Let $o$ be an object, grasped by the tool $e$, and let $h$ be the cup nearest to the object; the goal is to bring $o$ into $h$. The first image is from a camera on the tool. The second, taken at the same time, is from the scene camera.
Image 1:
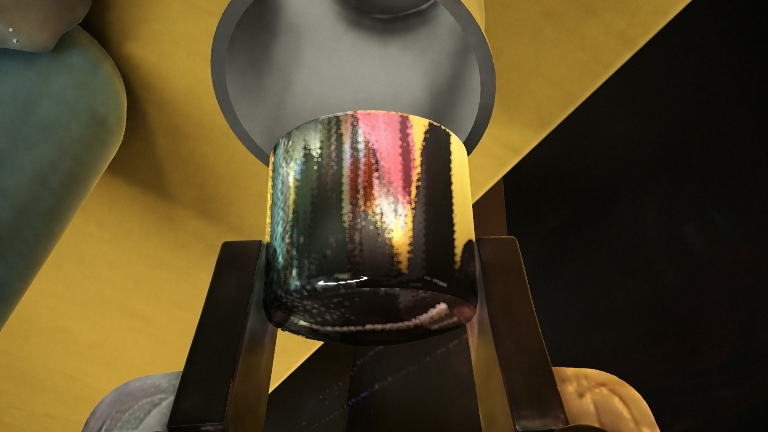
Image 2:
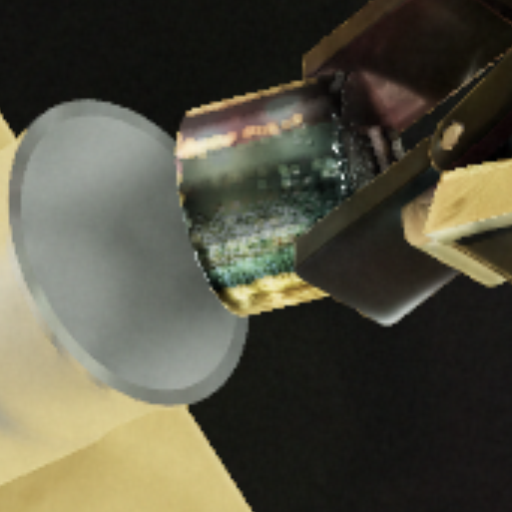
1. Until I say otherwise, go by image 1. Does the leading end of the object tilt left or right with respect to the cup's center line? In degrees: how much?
Left, 10°
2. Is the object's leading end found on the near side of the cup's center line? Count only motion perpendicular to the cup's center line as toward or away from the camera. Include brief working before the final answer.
Image 1: leading end at (369, 162), cup at (352, 92)
Image 2: leading end at (216, 213), cup at (129, 252)
Let g be the gap along the axis, d the offset away from image 1's camera, and s the offset to the right in image 1
s ≈ 5.9 mm
In image 1 it looks 12.1 mm out along the axis: 0.55 g + 0.83 d - 0.03 s = 12.1
In image 2 it looks 1.0 mm across the axis (down is positive): 0.87 d - 0.49 s = 1.0
Solving: g = 15.6 mm, d = 4.5 mm
So: No
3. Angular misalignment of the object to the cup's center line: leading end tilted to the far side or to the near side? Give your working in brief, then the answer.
If it were straight, the object would be seen about 39° from end-on
It's seen about 60° from end-on
Its rear end leans 60 - 39 = 21° to the far side, so its leading end points to the near side
So: Near side
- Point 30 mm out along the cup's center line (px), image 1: (330, 189)
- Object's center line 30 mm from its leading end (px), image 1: (371, 315)
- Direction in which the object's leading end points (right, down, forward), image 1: [-0.02, -0.91, 0.42]
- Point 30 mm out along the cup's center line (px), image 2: (248, 189)
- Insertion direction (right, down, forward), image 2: [-0.67, 0.35, 0.65]
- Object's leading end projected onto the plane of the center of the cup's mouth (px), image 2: (156, 244)
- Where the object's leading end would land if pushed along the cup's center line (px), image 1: (376, 116)
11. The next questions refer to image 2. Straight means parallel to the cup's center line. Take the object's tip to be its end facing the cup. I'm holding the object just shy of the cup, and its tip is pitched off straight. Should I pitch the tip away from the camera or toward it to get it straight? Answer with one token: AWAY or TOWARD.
AWAY
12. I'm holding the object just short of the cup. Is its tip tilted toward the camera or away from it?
Toward the camera.
